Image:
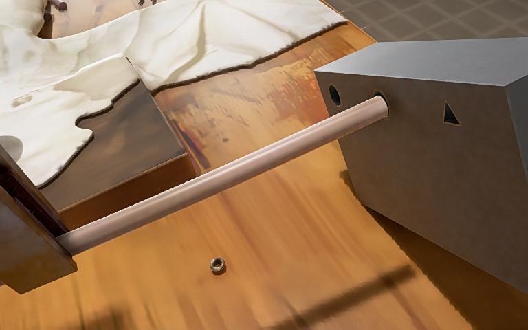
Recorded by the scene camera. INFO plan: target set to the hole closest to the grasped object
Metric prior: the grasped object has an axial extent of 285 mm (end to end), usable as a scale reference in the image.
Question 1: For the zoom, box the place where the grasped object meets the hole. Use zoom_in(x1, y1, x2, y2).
zoom_in(300, 10, 440, 150)
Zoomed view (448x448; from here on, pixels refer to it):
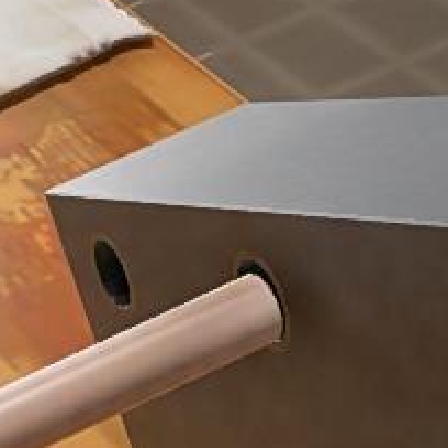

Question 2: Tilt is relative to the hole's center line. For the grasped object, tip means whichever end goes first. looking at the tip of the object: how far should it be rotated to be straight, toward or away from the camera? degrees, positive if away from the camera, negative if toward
+3°

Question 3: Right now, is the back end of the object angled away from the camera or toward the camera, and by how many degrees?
Away from the camera, 3 degrees

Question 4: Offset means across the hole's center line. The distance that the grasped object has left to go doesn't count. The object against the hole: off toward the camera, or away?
toward the camera

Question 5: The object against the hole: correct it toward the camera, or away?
away

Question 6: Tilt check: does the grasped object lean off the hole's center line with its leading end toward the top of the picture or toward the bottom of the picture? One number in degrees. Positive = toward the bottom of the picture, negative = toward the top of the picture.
1

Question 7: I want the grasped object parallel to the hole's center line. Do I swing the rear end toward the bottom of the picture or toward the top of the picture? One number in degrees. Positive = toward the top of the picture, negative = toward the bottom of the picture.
-1

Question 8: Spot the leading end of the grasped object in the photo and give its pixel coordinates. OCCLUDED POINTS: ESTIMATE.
x=266, y=305

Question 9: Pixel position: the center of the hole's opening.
x=261, y=301

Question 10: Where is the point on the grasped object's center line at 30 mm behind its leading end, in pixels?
x=54, y=398

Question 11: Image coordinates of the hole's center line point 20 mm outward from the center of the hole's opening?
x=130, y=362

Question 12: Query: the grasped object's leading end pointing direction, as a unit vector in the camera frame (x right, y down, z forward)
[0.91, -0.40, 0.15]

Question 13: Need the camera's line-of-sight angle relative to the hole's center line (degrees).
65 degrees

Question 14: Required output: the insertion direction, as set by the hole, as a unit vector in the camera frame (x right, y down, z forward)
[0.89, -0.42, 0.20]

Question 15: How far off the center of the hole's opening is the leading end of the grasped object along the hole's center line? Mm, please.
3.9 mm

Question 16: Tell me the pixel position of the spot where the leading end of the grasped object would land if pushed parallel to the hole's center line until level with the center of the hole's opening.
x=292, y=293
